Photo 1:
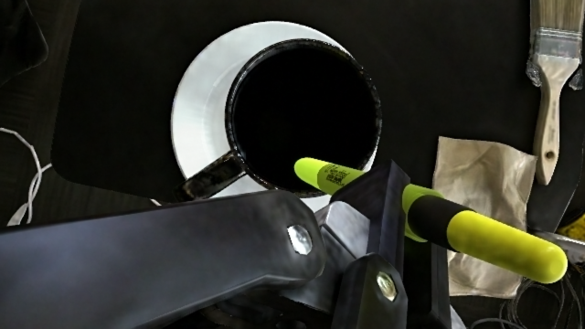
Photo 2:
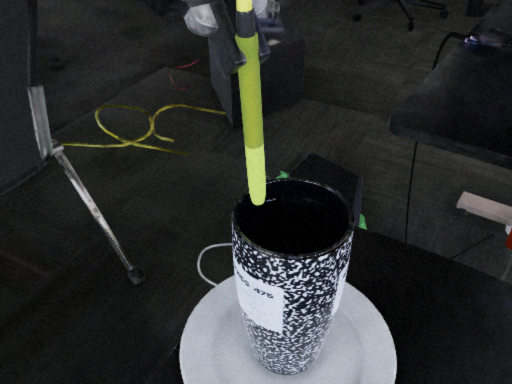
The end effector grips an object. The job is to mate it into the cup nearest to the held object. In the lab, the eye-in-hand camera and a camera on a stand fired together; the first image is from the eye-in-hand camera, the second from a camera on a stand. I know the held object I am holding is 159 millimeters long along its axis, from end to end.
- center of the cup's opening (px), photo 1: (305, 119)
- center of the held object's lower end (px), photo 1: (302, 167)
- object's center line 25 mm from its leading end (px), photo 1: (314, 172)
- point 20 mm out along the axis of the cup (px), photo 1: (313, 117)
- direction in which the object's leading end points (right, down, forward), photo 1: [-0.21, -0.09, 0.97]
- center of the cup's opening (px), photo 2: (292, 213)
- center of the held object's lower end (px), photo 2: (258, 201)
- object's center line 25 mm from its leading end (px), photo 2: (256, 174)
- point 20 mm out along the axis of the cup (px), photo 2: (293, 190)
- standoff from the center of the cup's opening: 3.0 mm
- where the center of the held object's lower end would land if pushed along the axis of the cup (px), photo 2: (258, 204)
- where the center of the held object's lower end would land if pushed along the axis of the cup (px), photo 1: (301, 166)
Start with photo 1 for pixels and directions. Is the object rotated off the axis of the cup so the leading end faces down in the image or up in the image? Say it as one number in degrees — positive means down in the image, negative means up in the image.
-2
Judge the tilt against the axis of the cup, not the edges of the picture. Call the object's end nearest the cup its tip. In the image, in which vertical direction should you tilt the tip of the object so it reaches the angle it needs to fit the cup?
Down
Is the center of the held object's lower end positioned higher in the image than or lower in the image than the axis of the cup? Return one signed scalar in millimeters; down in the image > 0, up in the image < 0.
25.7
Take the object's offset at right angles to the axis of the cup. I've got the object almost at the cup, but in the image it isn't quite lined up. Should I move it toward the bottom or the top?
top
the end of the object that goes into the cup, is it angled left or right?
left
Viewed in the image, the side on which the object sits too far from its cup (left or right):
Left
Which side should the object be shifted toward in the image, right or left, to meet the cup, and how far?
Right, 2.6 mm
